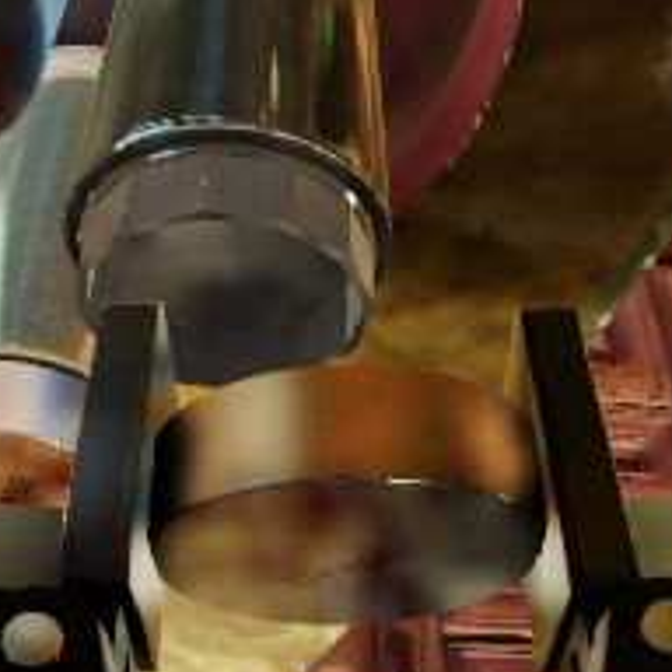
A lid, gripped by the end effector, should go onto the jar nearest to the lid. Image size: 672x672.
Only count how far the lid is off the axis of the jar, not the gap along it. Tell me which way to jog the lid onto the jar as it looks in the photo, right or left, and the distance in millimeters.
Left, 14.8 millimeters

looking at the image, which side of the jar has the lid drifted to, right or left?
right

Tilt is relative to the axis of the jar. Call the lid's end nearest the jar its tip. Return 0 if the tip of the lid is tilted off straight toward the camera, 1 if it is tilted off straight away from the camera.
0

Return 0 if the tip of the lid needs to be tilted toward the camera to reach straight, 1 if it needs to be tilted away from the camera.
1

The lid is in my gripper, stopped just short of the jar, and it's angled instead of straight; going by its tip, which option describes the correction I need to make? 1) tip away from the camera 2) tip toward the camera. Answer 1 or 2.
1
